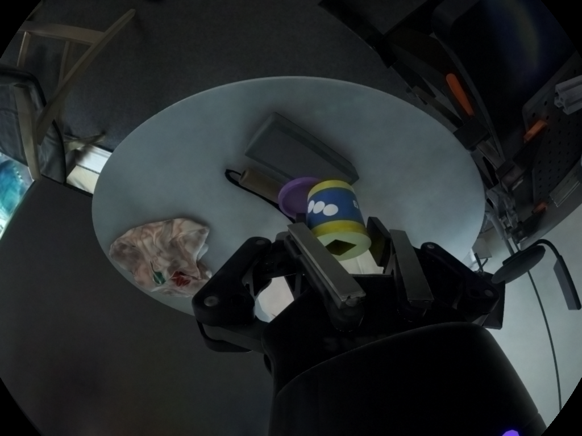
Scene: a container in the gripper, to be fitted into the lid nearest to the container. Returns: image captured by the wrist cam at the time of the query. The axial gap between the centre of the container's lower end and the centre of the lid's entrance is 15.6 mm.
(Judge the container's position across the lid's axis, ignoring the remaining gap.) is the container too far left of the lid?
no
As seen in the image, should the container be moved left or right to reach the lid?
Left
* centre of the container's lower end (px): (331, 195)
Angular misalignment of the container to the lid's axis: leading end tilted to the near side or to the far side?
near side
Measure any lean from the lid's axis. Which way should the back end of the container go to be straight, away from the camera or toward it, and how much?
Toward the camera, 6 degrees.
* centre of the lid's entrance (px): (305, 202)
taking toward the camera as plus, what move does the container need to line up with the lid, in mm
-19.9 mm
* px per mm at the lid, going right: 1.1
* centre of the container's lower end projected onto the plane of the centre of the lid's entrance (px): (328, 182)
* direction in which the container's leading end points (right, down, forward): [0.00, -0.83, 0.56]
